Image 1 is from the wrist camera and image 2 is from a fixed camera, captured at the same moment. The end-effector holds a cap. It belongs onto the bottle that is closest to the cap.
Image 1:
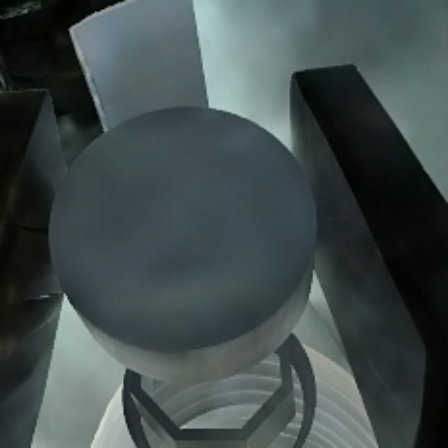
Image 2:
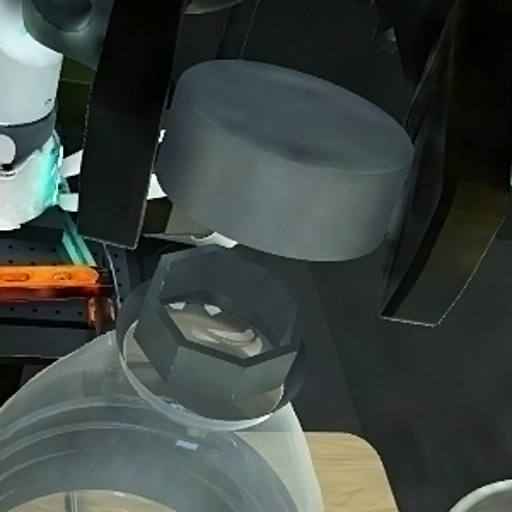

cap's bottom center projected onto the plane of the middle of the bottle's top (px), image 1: (209, 343)
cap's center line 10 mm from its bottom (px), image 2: (296, 120)
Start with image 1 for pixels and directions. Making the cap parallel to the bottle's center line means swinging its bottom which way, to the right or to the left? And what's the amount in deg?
0.0 degrees
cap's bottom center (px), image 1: (189, 256)
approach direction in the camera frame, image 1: [0.18, 0.75, 0.64]
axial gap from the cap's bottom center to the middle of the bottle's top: 20 mm
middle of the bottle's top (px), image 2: (229, 301)
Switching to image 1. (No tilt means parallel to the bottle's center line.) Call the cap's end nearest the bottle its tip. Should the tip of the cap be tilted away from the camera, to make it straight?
No
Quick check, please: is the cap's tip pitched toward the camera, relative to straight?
No
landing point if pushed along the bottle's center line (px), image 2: (226, 311)
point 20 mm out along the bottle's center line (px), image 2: (274, 186)
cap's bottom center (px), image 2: (271, 197)
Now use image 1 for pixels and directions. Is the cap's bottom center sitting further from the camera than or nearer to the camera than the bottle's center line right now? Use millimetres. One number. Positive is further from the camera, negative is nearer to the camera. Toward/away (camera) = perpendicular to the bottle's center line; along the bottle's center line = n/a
+2
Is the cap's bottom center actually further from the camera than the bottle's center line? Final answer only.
yes
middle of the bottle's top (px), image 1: (209, 357)
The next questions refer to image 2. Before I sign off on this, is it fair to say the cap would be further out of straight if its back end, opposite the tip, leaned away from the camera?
Yes
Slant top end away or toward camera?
toward
